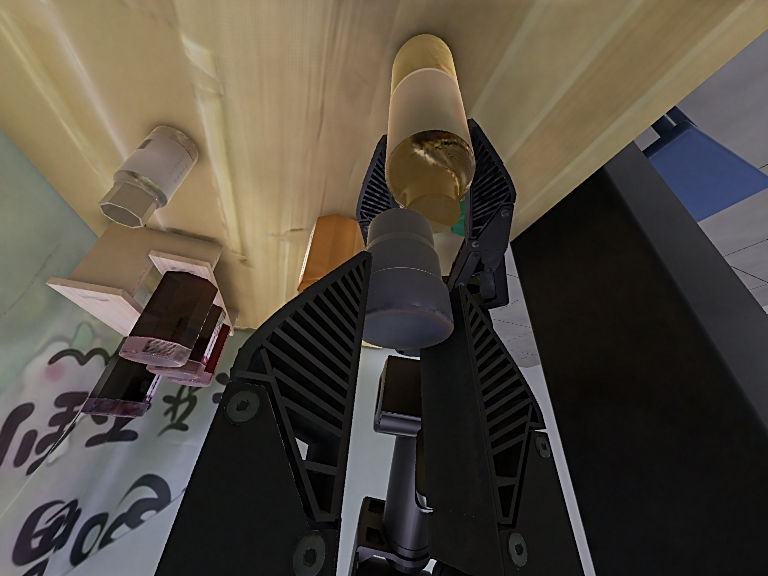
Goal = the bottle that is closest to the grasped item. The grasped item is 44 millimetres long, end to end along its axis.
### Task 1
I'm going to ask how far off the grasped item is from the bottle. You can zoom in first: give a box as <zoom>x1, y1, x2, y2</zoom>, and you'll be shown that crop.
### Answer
<zoom>250, 160, 480, 390</zoom>
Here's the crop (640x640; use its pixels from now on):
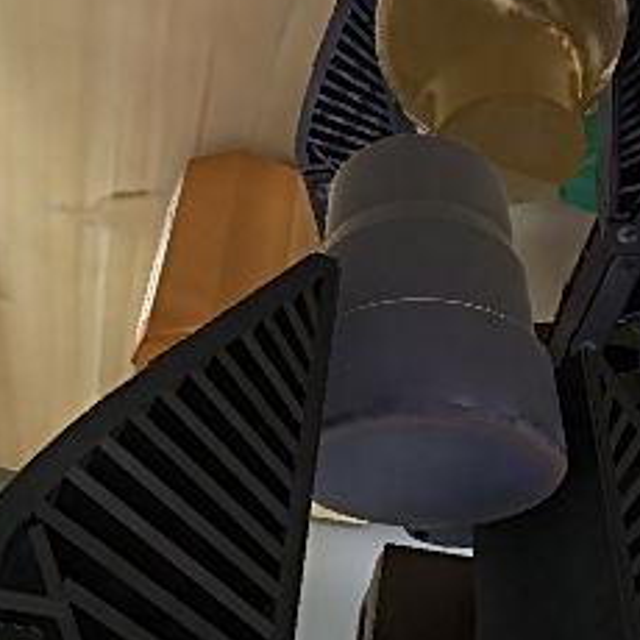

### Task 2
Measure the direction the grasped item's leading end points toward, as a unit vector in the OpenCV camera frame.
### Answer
[0.04, -0.83, 0.55]

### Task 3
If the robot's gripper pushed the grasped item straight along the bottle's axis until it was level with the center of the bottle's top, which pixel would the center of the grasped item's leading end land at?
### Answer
(419, 135)

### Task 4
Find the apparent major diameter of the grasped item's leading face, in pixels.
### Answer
178

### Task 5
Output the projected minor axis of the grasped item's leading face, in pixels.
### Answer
131

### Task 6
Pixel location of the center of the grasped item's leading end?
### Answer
(417, 204)

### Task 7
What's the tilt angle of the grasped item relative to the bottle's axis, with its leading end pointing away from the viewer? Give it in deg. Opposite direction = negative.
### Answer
+2.9

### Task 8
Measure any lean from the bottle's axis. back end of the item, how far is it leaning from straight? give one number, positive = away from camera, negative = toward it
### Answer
-2.9°

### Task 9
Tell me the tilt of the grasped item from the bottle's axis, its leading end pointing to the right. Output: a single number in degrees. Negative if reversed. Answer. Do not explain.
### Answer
-1.2

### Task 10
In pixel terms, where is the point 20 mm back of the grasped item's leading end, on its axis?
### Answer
(417, 311)

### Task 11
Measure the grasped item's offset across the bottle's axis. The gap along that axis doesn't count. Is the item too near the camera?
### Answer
Yes

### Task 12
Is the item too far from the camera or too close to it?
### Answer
Too close to the camera, by 5.1 mm.

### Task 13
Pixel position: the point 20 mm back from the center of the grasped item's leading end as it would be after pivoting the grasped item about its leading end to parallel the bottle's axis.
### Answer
(414, 315)
